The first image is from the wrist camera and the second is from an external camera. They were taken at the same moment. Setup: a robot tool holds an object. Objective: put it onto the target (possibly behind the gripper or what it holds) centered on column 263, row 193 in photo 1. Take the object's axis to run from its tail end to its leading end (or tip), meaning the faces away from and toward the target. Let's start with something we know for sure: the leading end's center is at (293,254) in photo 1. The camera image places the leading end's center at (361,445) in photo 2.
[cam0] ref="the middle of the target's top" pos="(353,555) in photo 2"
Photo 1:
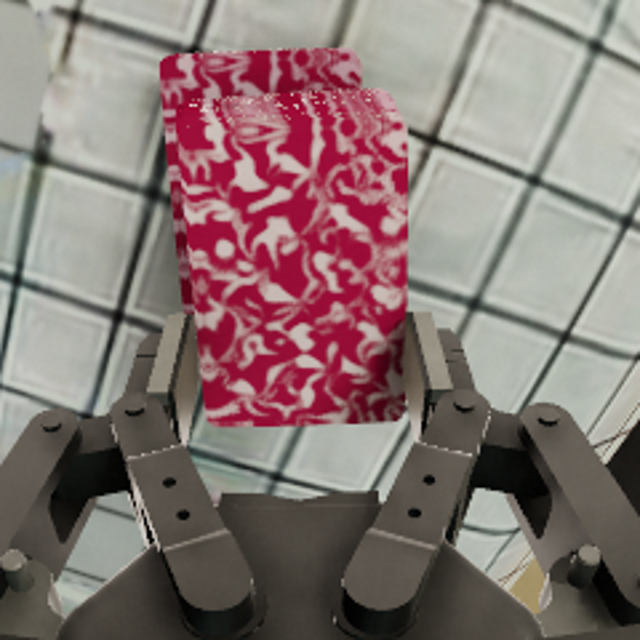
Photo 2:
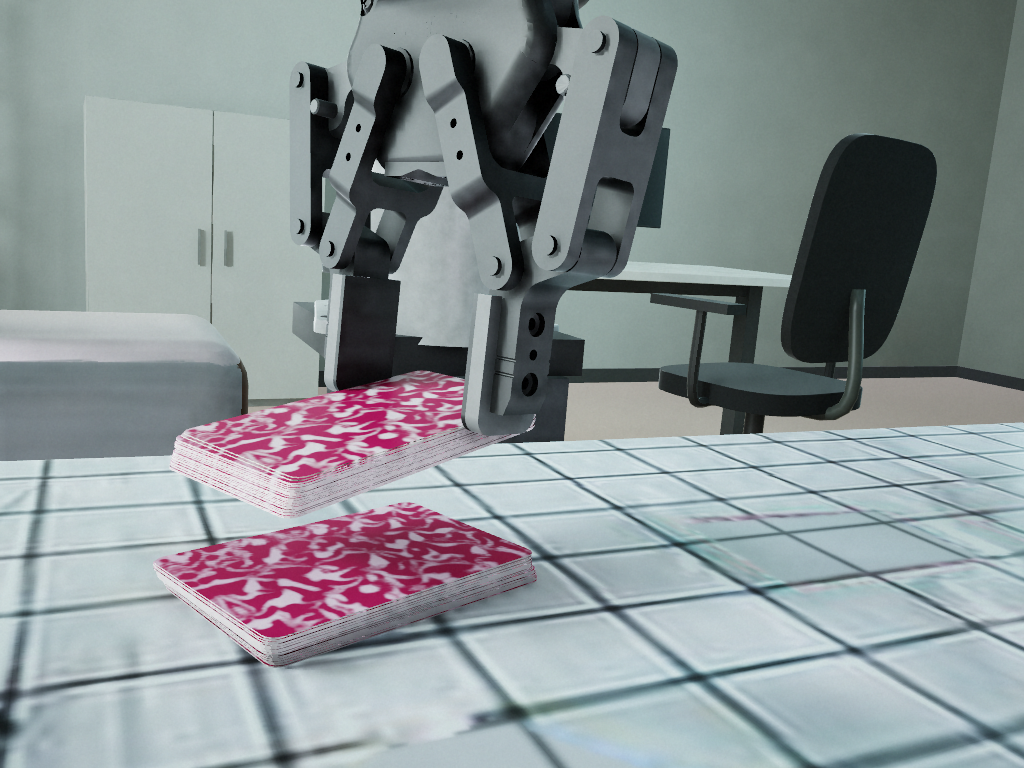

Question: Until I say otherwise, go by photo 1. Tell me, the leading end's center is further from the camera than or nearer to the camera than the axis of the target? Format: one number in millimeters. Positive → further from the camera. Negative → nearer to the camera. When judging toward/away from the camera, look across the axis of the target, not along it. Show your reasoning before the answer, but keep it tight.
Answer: Photo 1: leading end at (293,254), target at (263,193)
Photo 2: leading end at (361,445), target at (353,555)
Let g be the gap along the axis, d the offset away from photo 1's camera, and s the offset to the right in photo 1
s ≈ 10.4 mm
In photo 1 it looks 15.1 mm out along the axis: 0.33 g + 0.94 d - 0.07 s = 15.1
In photo 2 it looks 30.5 mm out along the axis: 0.93 g + 0.18 d + 0.32 s = 30.5
Solving: g = 27.9 mm, d = 7.1 mm
=> 7.1

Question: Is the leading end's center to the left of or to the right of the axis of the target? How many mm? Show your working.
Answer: Leading end at (293,254), target at (263,193)
Gap along the axis ≈ 27.9 mm
Pushed straight on, it lands at (295,218)
Its miss has a component of 33.9 px to the right
Scale that way ≈ 3.25 px/mm
Offset = 33.9 / 3.25 = 10.4 mm
=> 10.4 mm right

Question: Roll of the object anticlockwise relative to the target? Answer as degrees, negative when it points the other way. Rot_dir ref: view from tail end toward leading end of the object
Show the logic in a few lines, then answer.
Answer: Across its leading end, its midline runs from (189,260) to (398,248)
Matched to the target, that would run from (189,258) to (398,250)
So it's rolled about 1° anticlockwise
=> 1

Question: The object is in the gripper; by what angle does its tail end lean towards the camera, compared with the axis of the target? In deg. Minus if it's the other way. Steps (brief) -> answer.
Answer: If it were straight, the object would be seen about 24° from end-on
It's seen about 17° from end-on
Its tail end leans 24 - 17 = 7° nearer to the camera, so its leading end points further from the camera
=> 7
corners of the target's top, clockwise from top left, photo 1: (156,55), (356,46), (360,318), (184,322)
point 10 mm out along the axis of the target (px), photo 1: (261,204)
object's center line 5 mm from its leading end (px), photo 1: (293,259)
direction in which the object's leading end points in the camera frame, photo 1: [0.03, -0.28, 0.96]
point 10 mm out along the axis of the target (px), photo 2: (355,520)
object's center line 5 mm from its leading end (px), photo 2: (360,428)
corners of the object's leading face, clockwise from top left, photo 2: (163,466), (409,395), (540,426), (288,521)
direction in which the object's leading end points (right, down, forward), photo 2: [0.03, 0.97, 0.26]
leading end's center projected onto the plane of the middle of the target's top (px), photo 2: (357,539)

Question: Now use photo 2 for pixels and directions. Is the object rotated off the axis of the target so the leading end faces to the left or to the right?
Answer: right

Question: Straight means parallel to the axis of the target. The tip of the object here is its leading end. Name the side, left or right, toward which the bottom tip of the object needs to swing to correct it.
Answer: left
